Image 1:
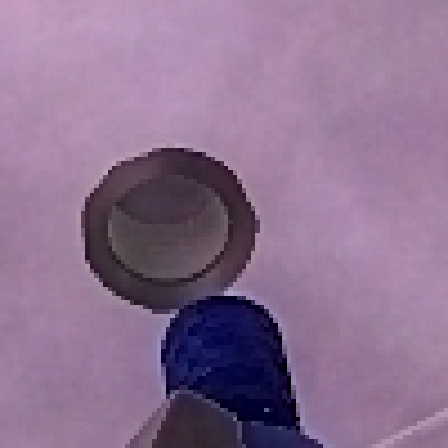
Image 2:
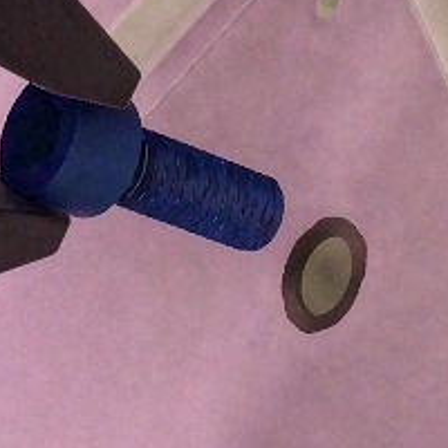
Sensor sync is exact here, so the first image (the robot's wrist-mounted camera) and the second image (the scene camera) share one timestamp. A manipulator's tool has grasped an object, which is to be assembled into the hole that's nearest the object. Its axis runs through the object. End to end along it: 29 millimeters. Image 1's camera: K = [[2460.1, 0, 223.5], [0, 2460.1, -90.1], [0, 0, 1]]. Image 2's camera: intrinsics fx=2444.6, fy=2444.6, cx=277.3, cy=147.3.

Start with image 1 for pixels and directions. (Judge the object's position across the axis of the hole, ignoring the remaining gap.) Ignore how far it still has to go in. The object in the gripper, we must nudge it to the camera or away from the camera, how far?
To the camera, 3 mm.

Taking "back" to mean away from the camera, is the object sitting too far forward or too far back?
too far back

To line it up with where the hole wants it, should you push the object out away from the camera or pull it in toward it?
Pull in

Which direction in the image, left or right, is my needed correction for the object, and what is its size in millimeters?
Left, 3 mm

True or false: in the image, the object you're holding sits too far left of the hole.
False

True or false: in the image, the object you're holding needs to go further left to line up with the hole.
True
